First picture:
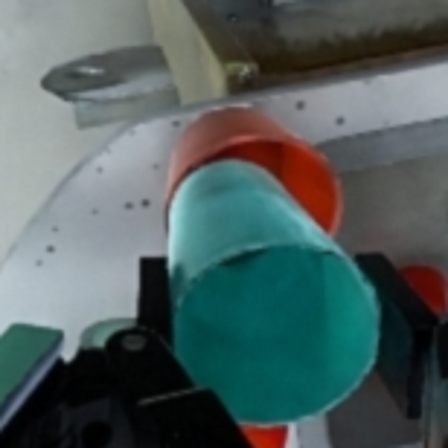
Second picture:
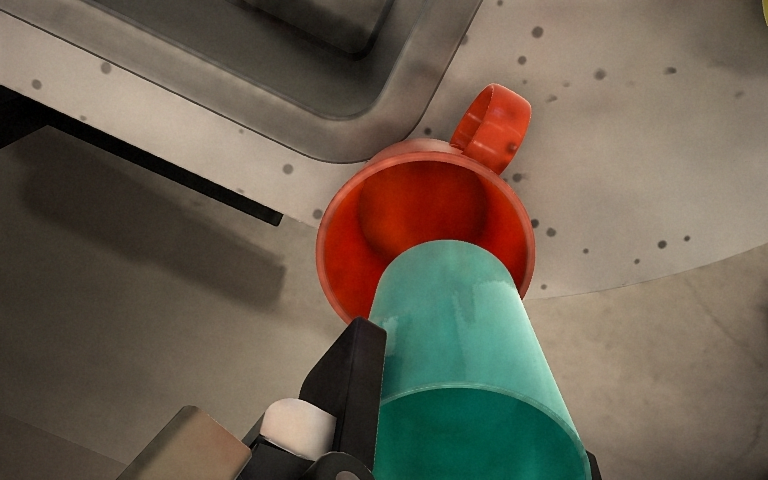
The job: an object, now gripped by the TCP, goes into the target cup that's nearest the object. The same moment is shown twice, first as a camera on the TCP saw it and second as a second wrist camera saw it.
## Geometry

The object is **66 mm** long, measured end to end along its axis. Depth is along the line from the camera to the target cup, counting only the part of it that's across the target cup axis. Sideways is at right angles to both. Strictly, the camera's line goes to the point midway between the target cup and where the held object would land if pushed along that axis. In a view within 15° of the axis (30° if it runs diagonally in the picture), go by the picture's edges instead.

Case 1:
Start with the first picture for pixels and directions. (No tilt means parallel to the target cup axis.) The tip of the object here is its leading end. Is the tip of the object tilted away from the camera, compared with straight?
Yes

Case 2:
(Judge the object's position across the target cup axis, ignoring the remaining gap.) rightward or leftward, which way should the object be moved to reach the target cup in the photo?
rightward

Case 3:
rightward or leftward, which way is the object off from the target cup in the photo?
leftward

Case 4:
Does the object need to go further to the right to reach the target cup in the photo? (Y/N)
Y

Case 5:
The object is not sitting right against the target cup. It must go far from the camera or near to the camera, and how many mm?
Far from the camera, by 7.9 mm.

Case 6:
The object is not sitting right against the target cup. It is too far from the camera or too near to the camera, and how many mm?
Too near to the camera, by 7.9 mm.
